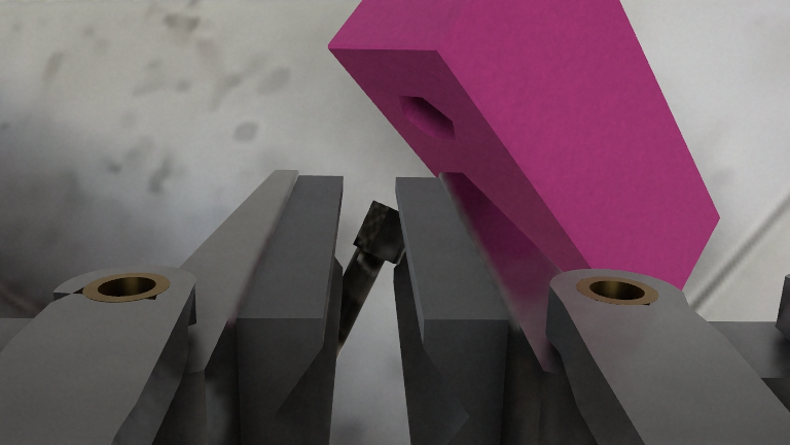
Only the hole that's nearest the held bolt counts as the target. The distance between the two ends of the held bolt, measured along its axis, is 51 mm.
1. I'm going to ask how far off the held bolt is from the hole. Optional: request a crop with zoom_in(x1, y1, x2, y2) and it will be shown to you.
zoom_in(230, 60, 580, 410)
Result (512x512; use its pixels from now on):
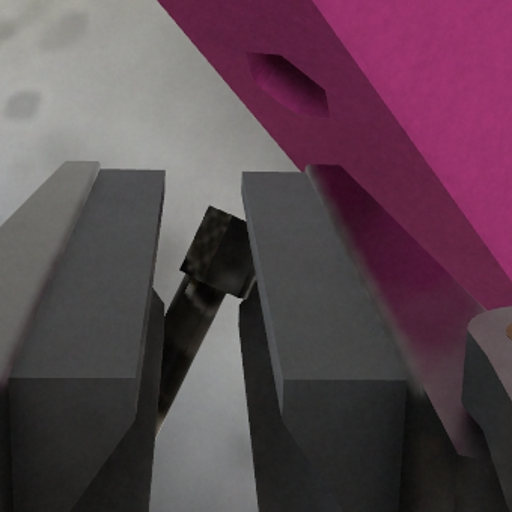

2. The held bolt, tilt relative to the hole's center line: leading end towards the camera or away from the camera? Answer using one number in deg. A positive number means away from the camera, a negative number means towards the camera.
-14

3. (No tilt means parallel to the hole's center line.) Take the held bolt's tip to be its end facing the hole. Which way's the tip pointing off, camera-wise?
Toward the camera.

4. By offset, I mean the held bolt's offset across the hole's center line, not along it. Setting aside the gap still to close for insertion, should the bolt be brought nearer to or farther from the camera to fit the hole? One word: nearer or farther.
nearer

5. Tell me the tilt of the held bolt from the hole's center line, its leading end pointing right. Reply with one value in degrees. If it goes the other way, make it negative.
-9

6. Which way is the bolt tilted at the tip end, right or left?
Left
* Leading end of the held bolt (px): (243, 220)
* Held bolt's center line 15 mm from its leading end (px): (189, 334)
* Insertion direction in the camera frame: [0.54, -0.80, 0.26]
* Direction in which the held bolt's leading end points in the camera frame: [0.43, -0.90, 0.01]
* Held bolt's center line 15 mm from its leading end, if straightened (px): (172, 324)
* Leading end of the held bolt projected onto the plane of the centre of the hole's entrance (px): (315, 114)
